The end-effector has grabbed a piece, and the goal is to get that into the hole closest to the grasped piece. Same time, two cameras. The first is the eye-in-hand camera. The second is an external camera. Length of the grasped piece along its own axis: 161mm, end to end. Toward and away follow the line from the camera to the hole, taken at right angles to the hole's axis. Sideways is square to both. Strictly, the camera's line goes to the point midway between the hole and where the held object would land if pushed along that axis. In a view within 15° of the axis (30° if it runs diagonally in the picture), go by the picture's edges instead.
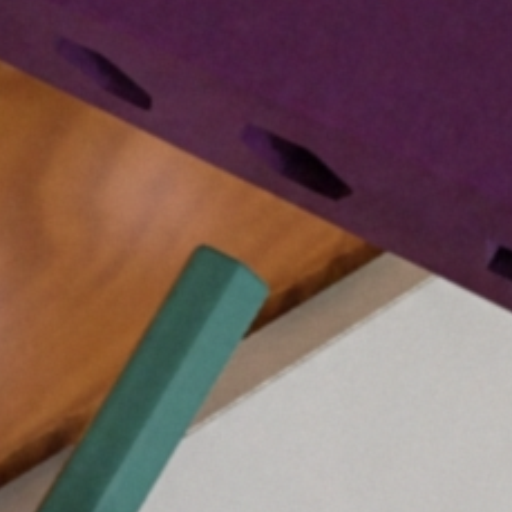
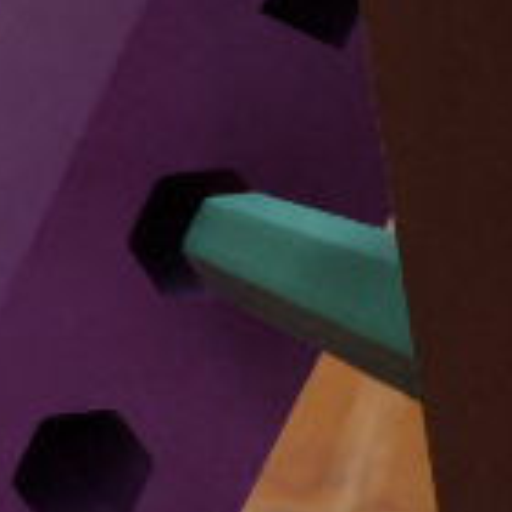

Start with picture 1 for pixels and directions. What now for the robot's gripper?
Swing the piece's back end 8° to the far side, pivoting on its leading end. Shift the piece 2.9 mm to the far side. Then slide it straight in.
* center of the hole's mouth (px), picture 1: (294, 164)
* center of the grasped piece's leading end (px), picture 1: (231, 267)
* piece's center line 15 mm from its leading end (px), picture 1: (149, 405)
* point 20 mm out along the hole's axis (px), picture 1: (187, 345)
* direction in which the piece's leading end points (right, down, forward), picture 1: [0.51, -0.86, 0.03]
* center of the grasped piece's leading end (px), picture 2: (233, 242)
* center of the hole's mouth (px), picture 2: (200, 235)
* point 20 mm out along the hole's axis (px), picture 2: (302, 291)
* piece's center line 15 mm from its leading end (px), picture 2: (301, 269)
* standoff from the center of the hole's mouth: 11.7 mm
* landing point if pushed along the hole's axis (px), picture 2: (179, 213)
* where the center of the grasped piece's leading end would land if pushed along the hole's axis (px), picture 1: (297, 156)
